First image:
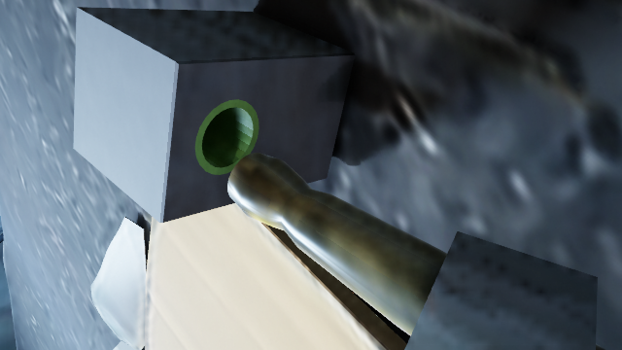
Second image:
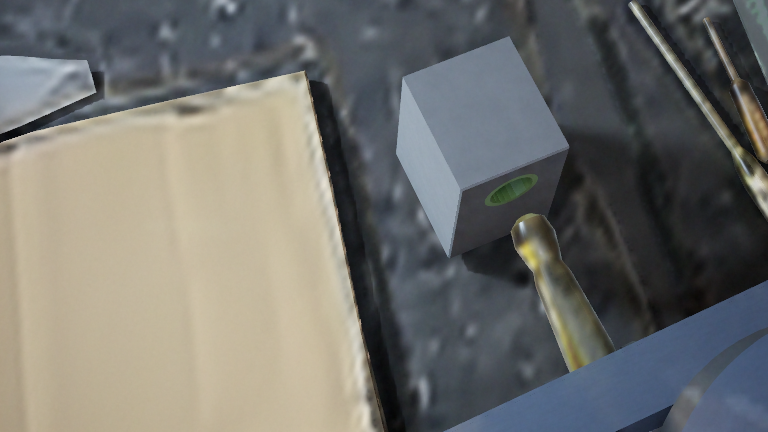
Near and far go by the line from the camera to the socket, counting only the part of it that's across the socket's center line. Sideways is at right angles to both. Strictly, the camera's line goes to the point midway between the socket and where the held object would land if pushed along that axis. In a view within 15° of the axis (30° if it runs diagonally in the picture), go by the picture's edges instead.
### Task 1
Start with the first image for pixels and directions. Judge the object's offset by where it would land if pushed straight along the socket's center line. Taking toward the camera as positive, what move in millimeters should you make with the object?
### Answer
-3.1 mm
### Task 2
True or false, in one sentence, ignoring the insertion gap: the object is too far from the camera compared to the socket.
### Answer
False, it is not too far from the camera.
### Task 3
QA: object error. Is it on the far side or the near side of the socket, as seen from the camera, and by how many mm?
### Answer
Near side, 3.1 mm
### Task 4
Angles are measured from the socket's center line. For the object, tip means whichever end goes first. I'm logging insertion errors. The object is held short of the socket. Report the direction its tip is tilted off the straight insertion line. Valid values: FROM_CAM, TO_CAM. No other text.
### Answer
TO_CAM
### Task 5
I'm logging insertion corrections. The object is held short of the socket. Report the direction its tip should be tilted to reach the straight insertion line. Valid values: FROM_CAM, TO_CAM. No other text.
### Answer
FROM_CAM
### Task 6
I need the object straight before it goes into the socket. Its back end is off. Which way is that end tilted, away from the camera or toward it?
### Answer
Away from the camera.
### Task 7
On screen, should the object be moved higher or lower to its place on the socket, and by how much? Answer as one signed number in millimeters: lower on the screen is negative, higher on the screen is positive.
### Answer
+3.9 mm
